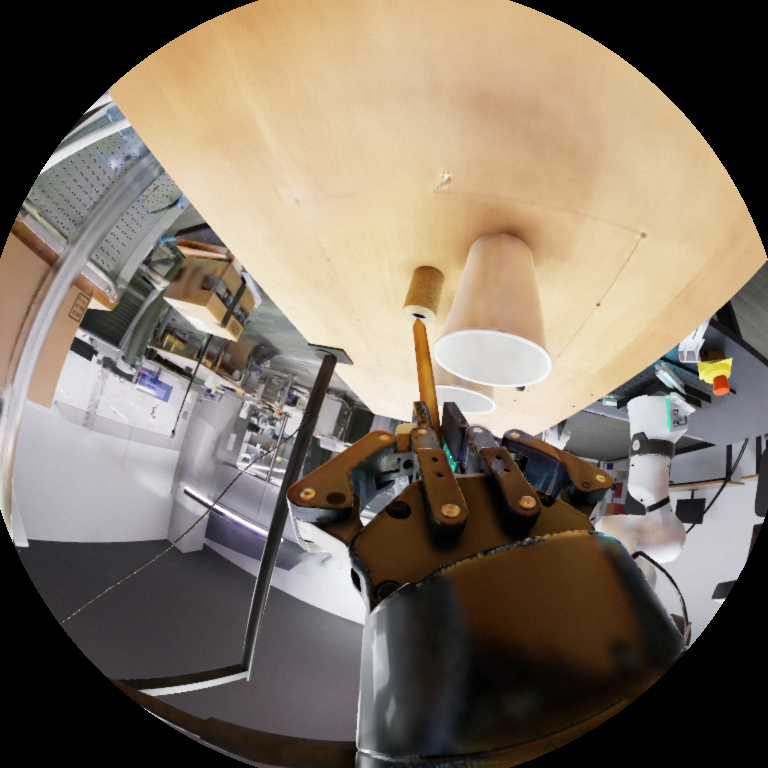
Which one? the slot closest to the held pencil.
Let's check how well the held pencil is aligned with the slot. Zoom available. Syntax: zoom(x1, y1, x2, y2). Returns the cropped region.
zoom(370, 280, 470, 380)
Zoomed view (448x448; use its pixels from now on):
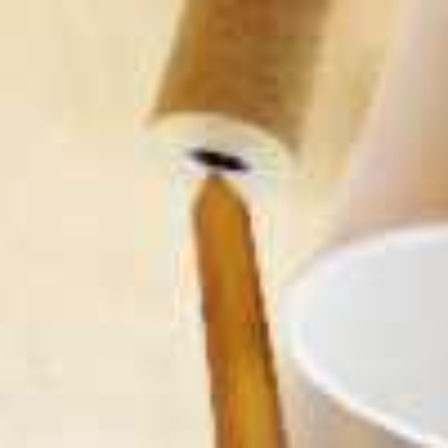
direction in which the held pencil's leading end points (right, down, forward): [0.02, -0.73, 0.69]
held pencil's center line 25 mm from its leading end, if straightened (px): (187, 264)
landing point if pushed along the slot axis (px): (217, 152)
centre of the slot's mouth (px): (219, 160)
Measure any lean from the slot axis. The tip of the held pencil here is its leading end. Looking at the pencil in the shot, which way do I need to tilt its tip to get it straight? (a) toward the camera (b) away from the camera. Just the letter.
a
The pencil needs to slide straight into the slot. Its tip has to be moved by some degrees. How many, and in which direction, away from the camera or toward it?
27 degrees, toward the camera.
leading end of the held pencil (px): (213, 165)
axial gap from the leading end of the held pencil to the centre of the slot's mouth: 3 mm
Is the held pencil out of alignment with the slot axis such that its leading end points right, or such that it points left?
left
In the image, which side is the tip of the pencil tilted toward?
Left
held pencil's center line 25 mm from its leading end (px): (223, 232)
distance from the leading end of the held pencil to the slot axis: 3 mm
